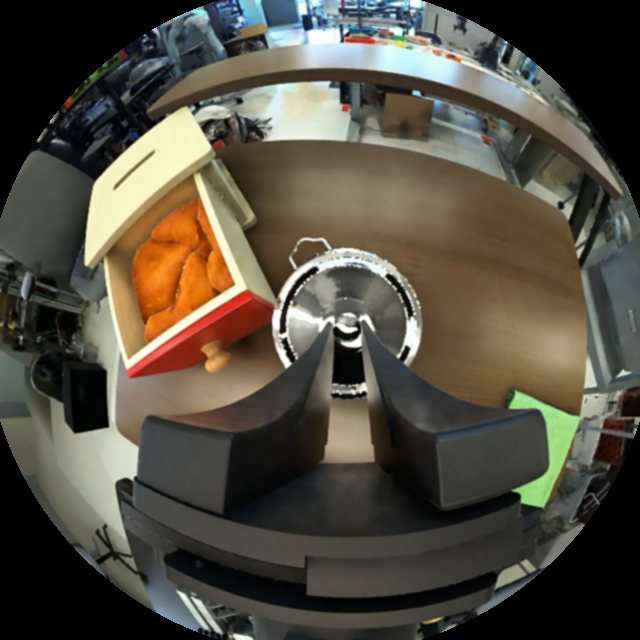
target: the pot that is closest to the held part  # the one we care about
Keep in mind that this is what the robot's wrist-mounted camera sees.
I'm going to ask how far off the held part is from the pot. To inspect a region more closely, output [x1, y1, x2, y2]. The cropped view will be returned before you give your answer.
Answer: [190, 240, 480, 530]
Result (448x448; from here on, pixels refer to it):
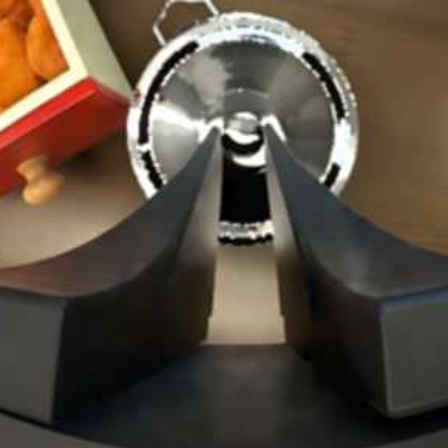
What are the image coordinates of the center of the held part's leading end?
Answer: (242, 133)
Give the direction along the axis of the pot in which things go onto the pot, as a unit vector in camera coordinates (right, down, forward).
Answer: [0.10, 0.18, 0.98]
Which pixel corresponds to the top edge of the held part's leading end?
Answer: (239, 33)
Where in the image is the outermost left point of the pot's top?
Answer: (137, 106)
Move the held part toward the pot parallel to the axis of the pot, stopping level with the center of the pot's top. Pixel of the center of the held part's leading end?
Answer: (241, 140)
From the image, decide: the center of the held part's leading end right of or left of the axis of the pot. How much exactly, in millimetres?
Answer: 2.0 mm right
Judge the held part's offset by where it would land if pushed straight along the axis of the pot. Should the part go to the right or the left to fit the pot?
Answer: It should go to the left.
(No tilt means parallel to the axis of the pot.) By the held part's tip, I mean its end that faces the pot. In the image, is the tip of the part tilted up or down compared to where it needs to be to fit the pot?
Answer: up
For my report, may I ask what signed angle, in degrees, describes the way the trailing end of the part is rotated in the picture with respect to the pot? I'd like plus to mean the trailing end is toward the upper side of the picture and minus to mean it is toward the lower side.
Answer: -13°
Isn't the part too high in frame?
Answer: No
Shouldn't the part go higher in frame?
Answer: Yes
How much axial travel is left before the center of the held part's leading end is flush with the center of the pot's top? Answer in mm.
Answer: Can't tell exactly from nearly end-on: probably 20 to 38 mm. A look from the side would help.
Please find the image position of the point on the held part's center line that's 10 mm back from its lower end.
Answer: (242, 135)
